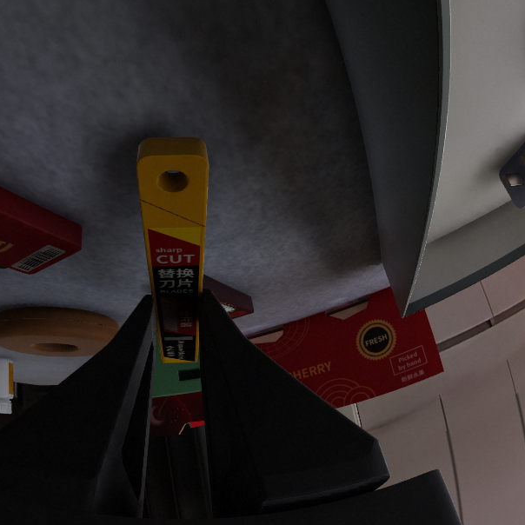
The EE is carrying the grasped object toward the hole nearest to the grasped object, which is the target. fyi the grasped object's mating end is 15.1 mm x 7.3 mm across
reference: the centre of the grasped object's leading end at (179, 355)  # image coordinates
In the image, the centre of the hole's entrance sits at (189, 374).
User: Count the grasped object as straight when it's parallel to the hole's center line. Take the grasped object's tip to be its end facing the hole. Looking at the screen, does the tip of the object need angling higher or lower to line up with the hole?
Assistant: Higher
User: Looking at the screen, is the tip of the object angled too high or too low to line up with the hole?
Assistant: Too low
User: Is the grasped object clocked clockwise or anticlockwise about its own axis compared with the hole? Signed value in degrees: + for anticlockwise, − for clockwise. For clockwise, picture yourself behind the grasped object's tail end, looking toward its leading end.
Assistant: -6
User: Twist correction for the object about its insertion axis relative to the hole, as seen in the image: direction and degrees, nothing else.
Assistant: counterclockwise 6°
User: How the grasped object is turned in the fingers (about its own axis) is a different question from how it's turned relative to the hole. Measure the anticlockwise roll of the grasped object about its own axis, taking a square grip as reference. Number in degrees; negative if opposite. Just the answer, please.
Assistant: 2
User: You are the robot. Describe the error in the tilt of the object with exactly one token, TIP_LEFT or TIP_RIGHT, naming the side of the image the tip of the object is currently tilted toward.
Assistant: TIP_LEFT
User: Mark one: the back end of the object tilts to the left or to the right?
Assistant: right
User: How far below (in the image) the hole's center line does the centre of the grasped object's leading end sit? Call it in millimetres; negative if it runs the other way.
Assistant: 1
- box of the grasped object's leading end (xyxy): [161, 347, 197, 363]
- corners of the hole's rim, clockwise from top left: (177, 370), (199, 367), (201, 377), (178, 381)
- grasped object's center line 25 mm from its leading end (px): (178, 330)
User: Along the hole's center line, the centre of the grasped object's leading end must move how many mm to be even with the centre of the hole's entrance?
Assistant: Unclear when looking along the axis: about 107 to 134 mm. A side view would help.
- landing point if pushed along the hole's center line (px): (189, 375)
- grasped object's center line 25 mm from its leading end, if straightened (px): (175, 346)
